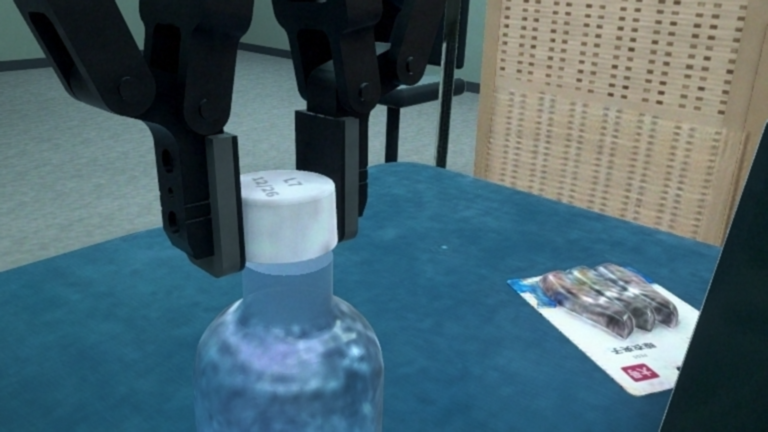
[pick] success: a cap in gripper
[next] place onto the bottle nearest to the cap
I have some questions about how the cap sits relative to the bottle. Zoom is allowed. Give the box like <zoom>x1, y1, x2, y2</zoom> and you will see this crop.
<zoom>180, 140, 380, 340</zoom>
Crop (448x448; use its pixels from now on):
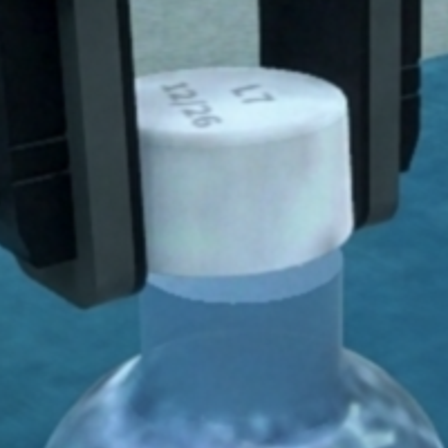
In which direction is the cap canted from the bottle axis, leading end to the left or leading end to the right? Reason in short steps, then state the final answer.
Leading end at (225, 229)
10 mm back along its center line: (222, 154)
If it were straight, that would be at (224, 156)
The difference has a component of 2.4 px to the left
At about 8.14 px/mm, that's 2.4 / 8.14 = 0.3 mm
Its back end leans asin(0.3 / 10) = 2° that way, so its leading end points to the right
So: Right
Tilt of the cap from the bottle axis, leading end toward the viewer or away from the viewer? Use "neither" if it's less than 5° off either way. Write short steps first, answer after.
Leading end at (225, 229)
10 mm back along its center line: (222, 154)
If it were straight, that would be at (224, 156)
The difference has a component of 1.5 px away from the viewer
At about 2.87 px/mm, that's 1.5 / 2.87 = 0.5 mm
Its back end leans asin(0.5 / 10) = 3° that way, so its leading end points toward the viewer
So: neither
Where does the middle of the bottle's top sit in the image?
(240, 257)
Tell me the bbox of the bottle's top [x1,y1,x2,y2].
[136, 217, 342, 303]
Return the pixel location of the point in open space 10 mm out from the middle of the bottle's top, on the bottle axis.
(239, 185)
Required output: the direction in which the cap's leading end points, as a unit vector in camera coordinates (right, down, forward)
[0.00, 0.95, 0.32]
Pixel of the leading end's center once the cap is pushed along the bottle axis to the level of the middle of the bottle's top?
(226, 258)
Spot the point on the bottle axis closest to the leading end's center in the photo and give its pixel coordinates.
(240, 229)
